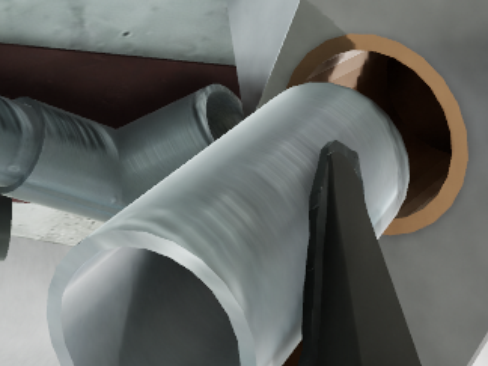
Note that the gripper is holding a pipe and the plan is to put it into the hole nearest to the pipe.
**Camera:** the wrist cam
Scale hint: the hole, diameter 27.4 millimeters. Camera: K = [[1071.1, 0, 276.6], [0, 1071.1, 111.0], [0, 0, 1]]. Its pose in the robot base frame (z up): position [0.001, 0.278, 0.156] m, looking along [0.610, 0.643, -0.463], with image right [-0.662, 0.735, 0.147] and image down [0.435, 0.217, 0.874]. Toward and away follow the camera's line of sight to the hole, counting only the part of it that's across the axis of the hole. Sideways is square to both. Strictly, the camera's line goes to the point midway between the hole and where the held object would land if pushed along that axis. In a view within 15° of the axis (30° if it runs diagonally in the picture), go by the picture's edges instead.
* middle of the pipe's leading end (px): [327, 163]
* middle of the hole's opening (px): [370, 136]
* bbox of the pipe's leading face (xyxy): [250, 82, 409, 241]
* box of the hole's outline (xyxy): [294, 50, 451, 220]
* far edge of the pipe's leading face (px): [268, 202]
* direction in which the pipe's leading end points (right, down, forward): [0.39, -0.30, 0.87]
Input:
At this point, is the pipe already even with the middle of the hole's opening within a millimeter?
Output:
no
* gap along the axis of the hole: 12.3 mm
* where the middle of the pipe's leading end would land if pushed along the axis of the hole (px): [368, 137]
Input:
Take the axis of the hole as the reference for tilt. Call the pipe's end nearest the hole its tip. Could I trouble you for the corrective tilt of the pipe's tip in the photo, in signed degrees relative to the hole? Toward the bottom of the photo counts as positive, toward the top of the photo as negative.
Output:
+6°
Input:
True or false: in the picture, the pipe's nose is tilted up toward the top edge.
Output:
True
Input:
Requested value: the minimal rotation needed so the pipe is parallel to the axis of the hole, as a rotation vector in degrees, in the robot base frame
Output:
[6, 4, 7]
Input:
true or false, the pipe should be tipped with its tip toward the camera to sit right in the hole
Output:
true
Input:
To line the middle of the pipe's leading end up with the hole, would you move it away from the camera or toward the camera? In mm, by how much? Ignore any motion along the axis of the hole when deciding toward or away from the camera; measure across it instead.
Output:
toward, 0.4 mm
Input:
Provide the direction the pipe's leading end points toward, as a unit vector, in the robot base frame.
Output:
[0.14, 0.78, -0.61]
